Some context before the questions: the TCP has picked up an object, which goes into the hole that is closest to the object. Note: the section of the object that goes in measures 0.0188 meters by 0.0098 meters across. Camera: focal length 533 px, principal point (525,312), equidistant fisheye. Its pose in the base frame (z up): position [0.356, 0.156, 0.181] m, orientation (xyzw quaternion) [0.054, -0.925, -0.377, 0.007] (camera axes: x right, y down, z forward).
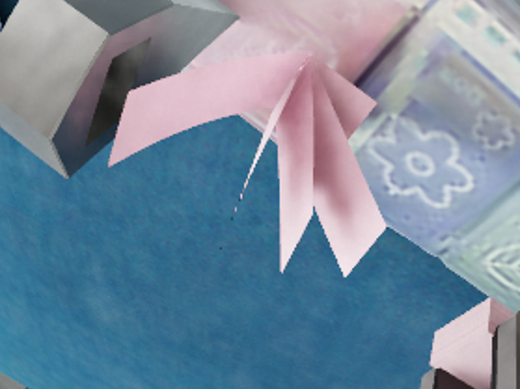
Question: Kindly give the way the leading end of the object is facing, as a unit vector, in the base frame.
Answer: [0.76, -0.65, 0.08]

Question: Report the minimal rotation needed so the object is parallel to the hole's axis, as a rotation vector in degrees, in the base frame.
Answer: [3, 4, 2]

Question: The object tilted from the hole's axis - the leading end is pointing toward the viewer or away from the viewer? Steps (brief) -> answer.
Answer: If it were straight, the object would be seen about 113° from end-on
It's seen about 118° from end-on
Its back end leans 118 - 113 = 5° away from the viewer, so its leading end points toward the viewer
Answer: Toward

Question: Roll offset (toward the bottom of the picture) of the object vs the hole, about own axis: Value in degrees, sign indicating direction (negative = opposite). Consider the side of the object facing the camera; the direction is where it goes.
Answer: 6

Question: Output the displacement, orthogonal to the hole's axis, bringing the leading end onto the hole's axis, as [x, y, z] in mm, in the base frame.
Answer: [0.3, 0.4, -1.6]

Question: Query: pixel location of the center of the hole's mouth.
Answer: (116,91)

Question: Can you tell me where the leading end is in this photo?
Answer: (459,332)

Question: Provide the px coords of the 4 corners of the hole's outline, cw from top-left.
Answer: (112,58), (152,36), (120,119), (84,148)

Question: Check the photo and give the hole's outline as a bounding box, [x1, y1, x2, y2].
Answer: [84, 36, 152, 148]

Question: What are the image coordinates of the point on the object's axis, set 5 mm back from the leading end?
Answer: (476,342)

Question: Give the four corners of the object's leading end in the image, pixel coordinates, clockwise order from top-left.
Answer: (435,332), (490,296), (487,331), (429,365)

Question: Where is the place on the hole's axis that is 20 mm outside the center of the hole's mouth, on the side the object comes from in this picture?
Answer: (190,145)

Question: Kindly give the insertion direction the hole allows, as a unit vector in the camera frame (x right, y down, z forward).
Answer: [-0.72, -0.51, -0.47]

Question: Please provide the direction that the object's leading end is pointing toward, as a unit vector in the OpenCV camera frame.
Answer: [-0.69, -0.48, -0.55]

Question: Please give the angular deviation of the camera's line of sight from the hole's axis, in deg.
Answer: 69°

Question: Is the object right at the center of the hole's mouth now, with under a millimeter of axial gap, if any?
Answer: No

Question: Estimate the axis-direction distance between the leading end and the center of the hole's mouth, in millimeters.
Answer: 87.8 mm

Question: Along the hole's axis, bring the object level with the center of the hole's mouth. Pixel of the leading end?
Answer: (111,93)
